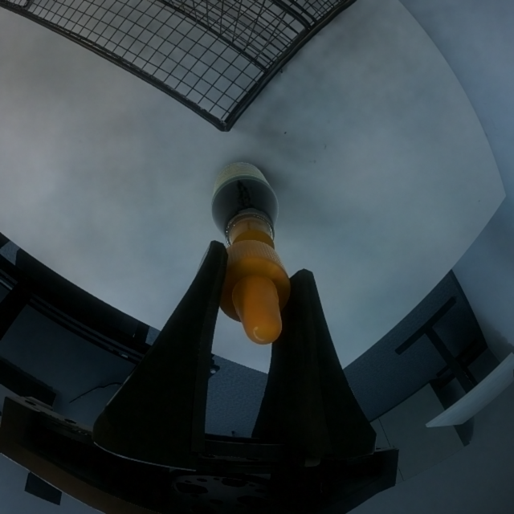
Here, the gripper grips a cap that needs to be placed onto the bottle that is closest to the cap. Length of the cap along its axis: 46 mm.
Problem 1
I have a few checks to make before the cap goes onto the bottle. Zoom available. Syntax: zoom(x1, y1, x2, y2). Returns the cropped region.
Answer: zoom(100, 150, 380, 430)
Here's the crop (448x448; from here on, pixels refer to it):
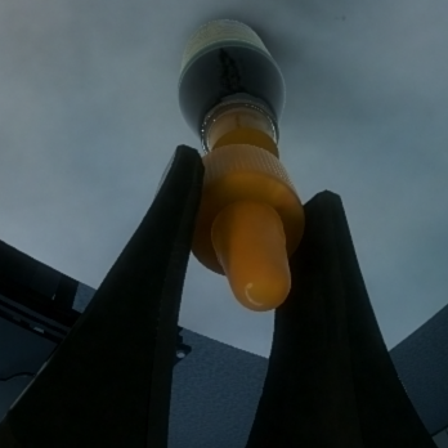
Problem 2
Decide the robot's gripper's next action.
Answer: Tilt the cap's tail end 3.2 degrees to the left and 8.2 degrees away from the viewer, pivoting on its leading end. Shift the cap 4.4 mm to the right and 6.9 mm away from the viewer. Then push it straight on.
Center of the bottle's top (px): (244, 159)
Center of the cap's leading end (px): (237, 196)
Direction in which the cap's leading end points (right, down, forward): [-0.14, -0.36, 0.92]
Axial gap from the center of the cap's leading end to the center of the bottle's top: 32.7 mm
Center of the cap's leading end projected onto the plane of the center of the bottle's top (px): (229, 144)
